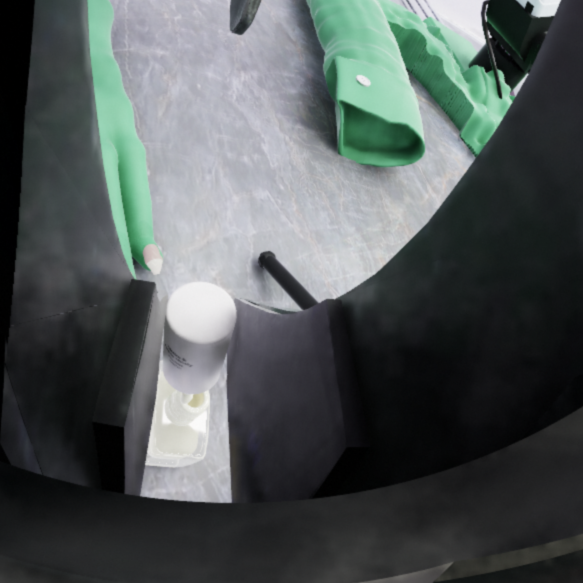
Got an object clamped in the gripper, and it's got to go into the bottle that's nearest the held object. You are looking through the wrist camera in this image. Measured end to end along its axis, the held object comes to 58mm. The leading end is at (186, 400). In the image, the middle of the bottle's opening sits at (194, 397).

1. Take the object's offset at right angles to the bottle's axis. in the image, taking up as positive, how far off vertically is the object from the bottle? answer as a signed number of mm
-2.2 mm
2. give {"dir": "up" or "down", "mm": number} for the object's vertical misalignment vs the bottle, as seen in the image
{"dir": "down", "mm": 2.2}
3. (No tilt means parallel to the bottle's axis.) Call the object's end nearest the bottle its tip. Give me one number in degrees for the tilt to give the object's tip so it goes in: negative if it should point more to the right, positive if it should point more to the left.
+16°
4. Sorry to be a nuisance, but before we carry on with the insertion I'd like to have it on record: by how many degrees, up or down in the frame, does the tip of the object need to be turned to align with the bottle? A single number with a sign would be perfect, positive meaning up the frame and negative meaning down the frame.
+2°
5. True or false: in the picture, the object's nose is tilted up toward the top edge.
False
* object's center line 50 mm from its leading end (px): (198, 328)
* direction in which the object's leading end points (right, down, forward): [-0.09, 0.65, 0.76]
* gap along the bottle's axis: 1.7 mm
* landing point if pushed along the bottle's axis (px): (184, 402)
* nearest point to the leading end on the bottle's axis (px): (196, 395)
